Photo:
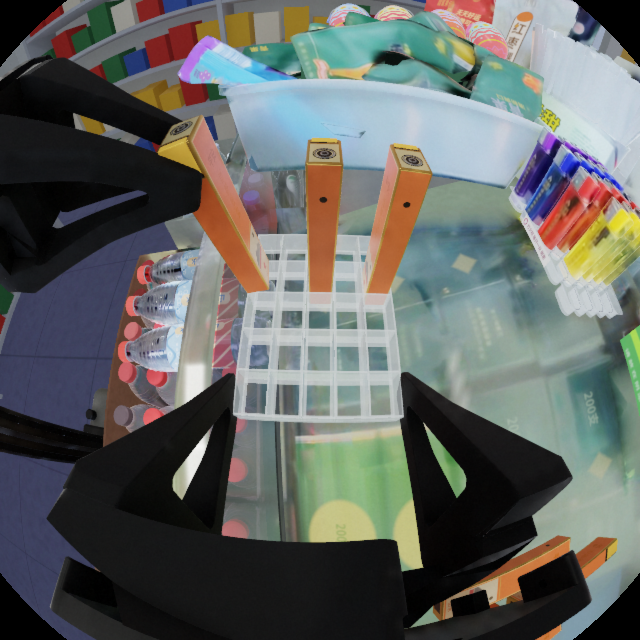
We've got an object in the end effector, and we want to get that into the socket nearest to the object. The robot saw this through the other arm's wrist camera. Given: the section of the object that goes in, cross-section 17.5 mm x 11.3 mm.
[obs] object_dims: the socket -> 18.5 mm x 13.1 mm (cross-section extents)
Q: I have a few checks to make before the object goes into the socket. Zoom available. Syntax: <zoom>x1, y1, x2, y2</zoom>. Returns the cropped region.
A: <zoom>160, 150, 340, 330</zoom>
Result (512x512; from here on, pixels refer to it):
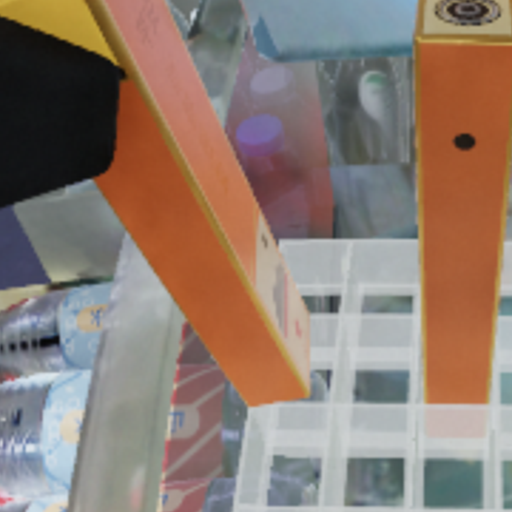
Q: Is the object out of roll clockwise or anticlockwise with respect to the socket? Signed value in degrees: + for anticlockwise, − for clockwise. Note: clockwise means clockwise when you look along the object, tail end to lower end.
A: 7
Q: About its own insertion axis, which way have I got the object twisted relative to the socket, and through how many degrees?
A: Counterclockwise, through 7 degrees.
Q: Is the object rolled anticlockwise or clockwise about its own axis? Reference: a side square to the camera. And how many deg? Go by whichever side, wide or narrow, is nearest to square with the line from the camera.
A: 25° clockwise
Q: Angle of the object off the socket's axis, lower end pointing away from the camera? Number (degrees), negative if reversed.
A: 2
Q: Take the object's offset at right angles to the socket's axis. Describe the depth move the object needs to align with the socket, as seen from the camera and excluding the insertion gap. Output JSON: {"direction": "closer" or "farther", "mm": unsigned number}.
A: {"direction": "farther", "mm": 1.8}
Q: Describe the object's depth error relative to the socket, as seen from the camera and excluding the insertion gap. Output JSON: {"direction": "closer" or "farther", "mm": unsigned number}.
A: {"direction": "closer", "mm": 1.8}
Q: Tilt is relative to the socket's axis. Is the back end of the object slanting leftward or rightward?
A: It slants leftward.
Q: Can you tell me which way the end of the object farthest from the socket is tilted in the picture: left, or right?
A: Left
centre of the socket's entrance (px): (297, 358)
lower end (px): (279, 360)
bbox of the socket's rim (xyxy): [253, 317, 338, 402]
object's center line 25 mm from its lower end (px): (229, 272)
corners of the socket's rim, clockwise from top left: (268, 317), (338, 317), (328, 402), (253, 401)
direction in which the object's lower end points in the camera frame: [0.11, 0.39, 0.91]
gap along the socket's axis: 3.0 mm
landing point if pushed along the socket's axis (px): (282, 370)
